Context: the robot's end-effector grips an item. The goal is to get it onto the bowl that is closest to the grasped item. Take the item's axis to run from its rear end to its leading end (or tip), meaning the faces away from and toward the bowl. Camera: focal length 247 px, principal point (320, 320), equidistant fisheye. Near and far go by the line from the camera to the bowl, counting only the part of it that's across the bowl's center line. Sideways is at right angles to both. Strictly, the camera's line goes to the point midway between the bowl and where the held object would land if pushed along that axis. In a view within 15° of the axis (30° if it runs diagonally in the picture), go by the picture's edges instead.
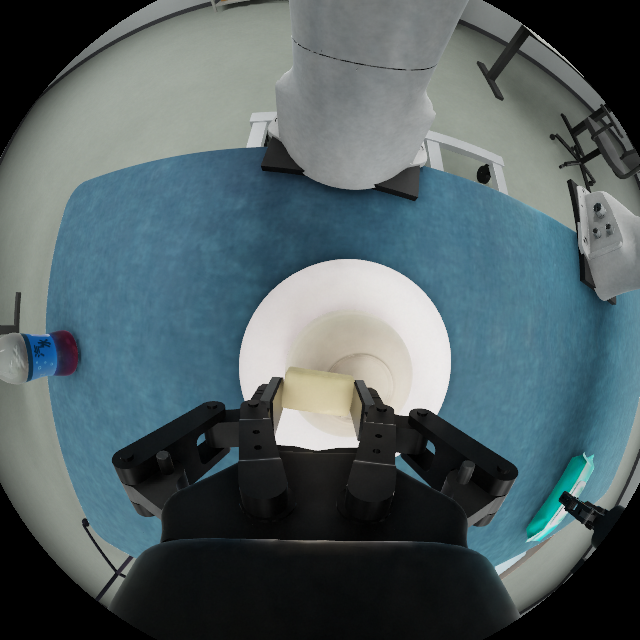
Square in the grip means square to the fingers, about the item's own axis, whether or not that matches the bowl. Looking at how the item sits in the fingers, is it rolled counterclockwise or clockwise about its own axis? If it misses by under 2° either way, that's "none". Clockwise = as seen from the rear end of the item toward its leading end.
Clockwise

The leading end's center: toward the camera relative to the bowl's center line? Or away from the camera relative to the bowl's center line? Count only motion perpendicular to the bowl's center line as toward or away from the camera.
Toward

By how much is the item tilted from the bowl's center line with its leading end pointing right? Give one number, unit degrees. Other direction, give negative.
2

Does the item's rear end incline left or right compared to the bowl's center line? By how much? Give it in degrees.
Left, 2°
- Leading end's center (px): (317, 387)
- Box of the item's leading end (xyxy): [283, 365, 353, 408]
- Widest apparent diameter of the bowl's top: 71 px
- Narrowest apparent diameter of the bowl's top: 66 px
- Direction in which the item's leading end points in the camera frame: [-0.01, -0.06, 1.00]
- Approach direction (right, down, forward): [-0.02, 0.01, 1.00]
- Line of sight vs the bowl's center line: 18°
